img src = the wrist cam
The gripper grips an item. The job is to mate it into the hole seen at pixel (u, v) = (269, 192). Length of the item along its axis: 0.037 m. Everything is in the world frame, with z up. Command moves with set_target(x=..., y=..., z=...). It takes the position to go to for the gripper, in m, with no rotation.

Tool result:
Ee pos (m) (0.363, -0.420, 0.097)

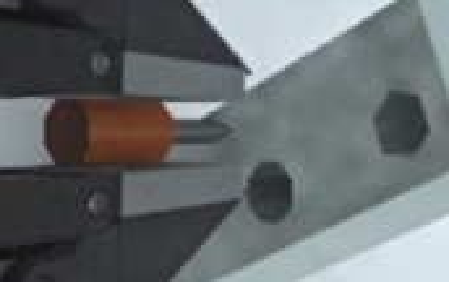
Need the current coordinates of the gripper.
(0.363, -0.420, 0.097)

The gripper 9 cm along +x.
set_target(x=0.453, y=-0.420, z=0.097)
